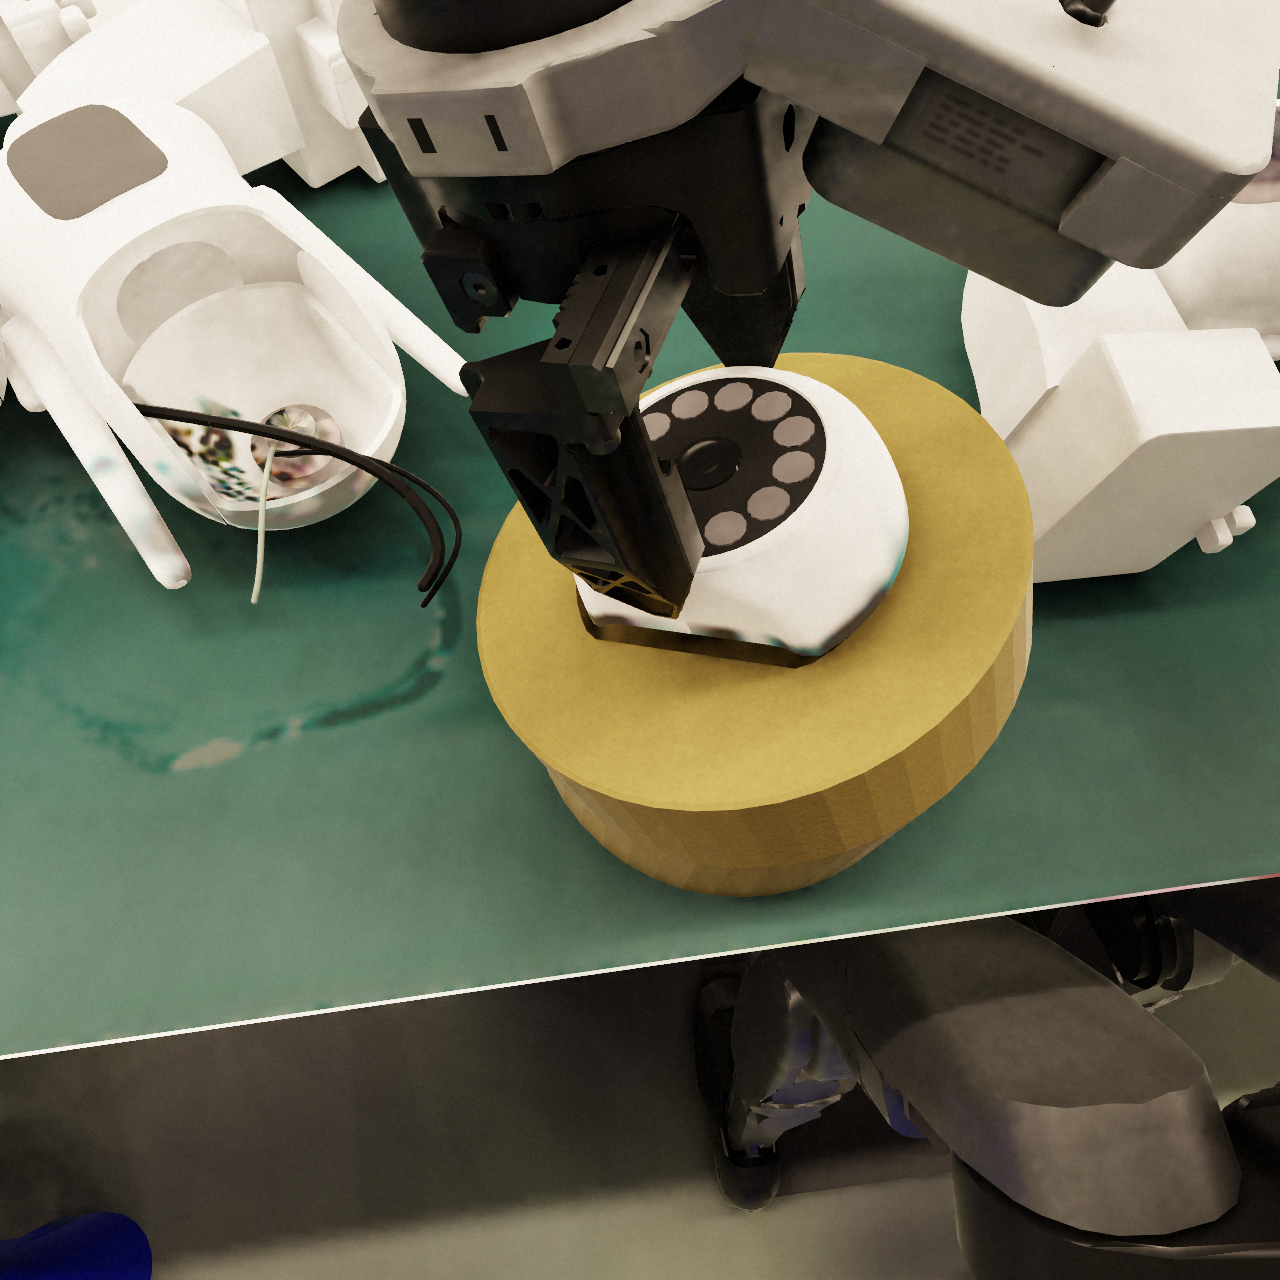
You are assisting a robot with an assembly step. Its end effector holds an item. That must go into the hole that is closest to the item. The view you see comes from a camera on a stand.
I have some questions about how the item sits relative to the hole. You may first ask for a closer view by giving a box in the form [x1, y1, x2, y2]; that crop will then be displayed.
[470, 290, 1060, 880]
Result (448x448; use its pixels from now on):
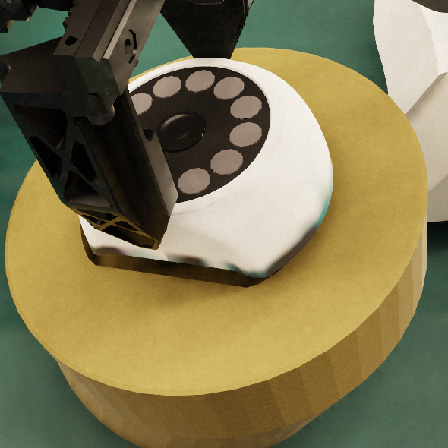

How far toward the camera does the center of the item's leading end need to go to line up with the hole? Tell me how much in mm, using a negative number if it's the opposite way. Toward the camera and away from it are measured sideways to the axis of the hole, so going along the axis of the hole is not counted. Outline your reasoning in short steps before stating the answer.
Leading end at (203, 191), hole at (197, 195)
Gap along the axis ≈ 3.3 mm
Pushed straight in, it lands at (205, 197)
Its miss has a component of 4.5 px toward the camera
Scale that way ≈ 2.29 px/mm
Offset = 4.5 / 2.29 = 2.0 mm
Answer: -2.0

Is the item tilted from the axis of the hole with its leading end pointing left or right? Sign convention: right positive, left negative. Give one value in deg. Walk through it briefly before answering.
Leading end at (203, 191)
20 mm back along its center line: (187, 151)
If it were straight, that would be at (187, 150)
The difference has a component of 0.5 px left
At about 3.32 px/mm, that's 0.5 / 3.32 = 0.2 mm
Its rear end leans asin(0.2 / 20) = 1° that way, so its leading end points right
Answer: 1

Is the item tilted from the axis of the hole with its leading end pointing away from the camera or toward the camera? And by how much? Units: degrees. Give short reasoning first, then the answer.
Leading end at (203, 191)
20 mm back along its center line: (187, 151)
If it were straight, that would be at (187, 150)
The difference has a component of 0.6 px toward the camera
At about 2.36 px/mm, that's 0.6 / 2.36 = 0.3 mm
Its rear end leans asin(0.3 / 20) = 1° that way, so its leading end points away from the camera
Answer: Away, 1°

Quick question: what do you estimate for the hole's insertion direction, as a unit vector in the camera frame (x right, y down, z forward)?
[0.32, 0.54, 0.78]

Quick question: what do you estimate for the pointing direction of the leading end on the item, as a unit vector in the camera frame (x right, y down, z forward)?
[0.32, 0.52, 0.79]

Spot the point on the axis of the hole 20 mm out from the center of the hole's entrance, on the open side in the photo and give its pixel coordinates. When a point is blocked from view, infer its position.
(181, 156)

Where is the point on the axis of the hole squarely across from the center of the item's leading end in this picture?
(195, 189)
